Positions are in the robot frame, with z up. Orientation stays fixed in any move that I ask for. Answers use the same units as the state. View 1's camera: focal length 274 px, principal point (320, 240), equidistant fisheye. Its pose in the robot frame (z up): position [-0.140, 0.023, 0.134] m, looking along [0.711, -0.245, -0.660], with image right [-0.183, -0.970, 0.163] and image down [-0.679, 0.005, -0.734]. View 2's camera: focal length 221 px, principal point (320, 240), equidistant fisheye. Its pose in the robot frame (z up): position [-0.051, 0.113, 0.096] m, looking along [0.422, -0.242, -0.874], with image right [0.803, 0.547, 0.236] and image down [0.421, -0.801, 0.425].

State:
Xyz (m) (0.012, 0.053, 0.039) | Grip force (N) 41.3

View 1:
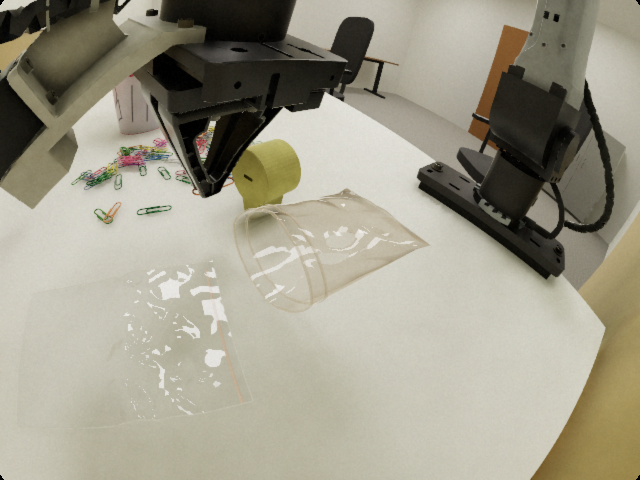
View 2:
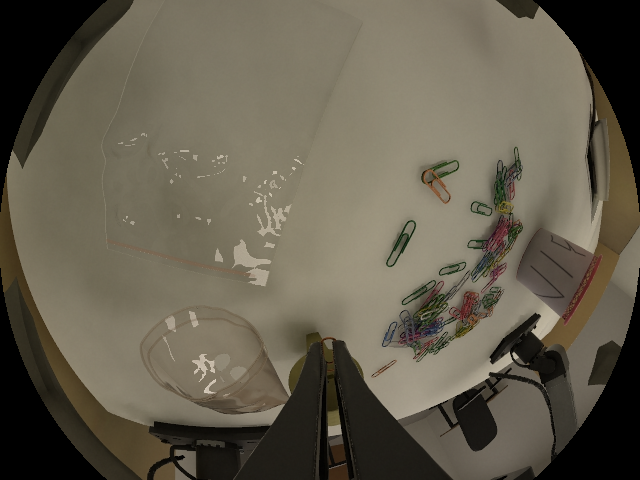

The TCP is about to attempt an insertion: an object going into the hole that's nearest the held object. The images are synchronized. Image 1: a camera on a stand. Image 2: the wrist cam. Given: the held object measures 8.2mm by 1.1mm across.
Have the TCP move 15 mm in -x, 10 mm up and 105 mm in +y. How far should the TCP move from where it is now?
(-0.015, 0.105, 0.010)
